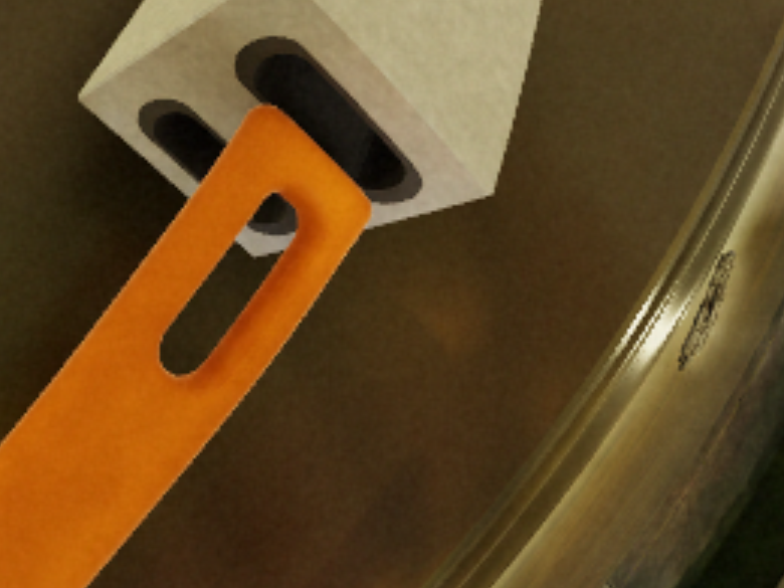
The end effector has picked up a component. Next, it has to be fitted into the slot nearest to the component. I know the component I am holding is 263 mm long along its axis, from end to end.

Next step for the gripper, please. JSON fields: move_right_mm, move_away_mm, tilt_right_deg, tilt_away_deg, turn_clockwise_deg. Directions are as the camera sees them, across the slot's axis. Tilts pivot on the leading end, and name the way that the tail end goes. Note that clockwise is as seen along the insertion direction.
{"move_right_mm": -0.4, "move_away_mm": -0.1, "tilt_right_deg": 8, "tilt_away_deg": -15, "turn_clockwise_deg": 0}

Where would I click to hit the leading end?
[321, 152]

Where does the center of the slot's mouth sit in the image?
[330, 125]

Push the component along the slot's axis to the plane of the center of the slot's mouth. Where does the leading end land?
[332, 127]
